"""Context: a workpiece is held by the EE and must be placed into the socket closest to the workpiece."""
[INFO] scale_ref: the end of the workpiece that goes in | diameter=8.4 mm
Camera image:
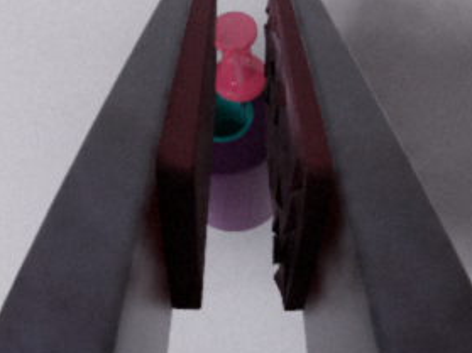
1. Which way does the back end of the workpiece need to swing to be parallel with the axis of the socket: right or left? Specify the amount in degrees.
1 degree right
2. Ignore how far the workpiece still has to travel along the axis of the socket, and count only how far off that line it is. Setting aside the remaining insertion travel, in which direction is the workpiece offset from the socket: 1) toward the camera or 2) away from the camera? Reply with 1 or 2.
1
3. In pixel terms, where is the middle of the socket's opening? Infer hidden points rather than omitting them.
(222, 114)
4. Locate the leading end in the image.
(244, 111)
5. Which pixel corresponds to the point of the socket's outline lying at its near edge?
(225, 137)
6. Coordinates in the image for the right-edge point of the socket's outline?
(248, 111)
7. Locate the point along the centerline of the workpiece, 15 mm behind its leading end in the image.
(237, 63)
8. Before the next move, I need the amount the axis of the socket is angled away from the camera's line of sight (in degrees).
31
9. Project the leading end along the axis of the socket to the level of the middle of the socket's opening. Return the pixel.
(245, 115)
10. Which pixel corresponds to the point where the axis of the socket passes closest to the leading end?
(221, 111)
